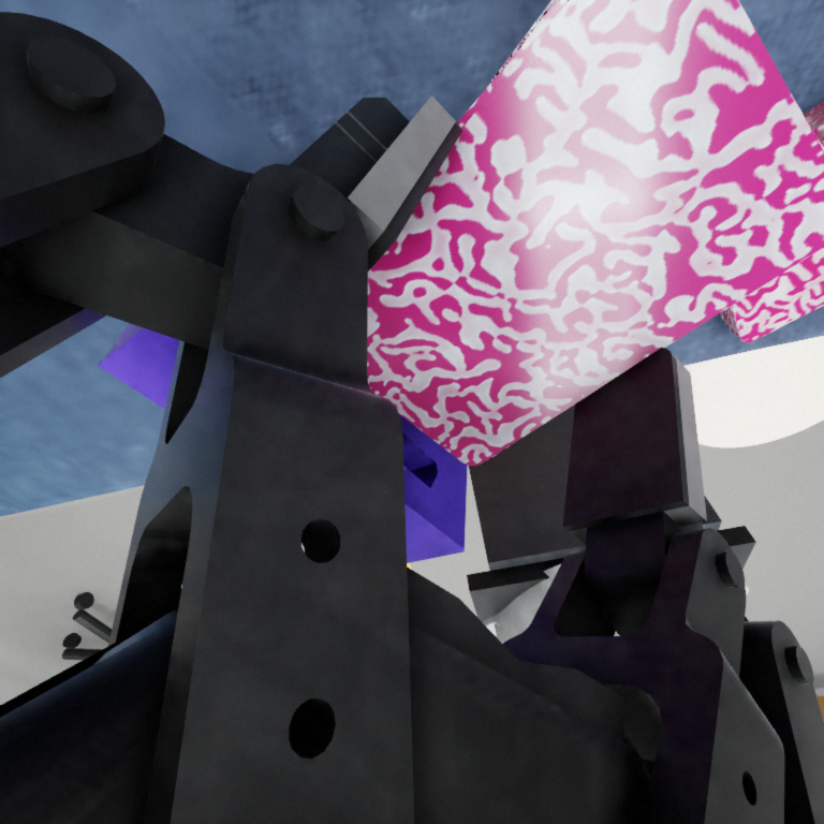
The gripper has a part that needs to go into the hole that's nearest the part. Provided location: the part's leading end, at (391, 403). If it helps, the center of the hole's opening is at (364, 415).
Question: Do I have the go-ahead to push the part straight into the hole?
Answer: Not yet. Swing the part's back end 15° down in the image and 3° away from the camera, pivoting on its leading end. Roll it 8° counterclockwise, as seen from its back end. Then slide it straight in.
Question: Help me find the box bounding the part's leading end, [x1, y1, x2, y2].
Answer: [293, 328, 472, 470]
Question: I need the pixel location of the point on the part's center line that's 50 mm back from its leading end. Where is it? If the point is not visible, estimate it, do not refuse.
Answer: (555, 257)
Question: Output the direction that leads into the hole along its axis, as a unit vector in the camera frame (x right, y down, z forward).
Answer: [-0.80, 0.32, 0.51]
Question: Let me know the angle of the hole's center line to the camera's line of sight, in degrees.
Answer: 54°
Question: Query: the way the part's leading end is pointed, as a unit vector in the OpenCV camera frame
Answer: [-0.64, 0.54, 0.54]
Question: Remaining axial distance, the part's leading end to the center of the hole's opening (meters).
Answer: 0.009 m
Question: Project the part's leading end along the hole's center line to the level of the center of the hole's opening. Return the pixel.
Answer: (364, 415)
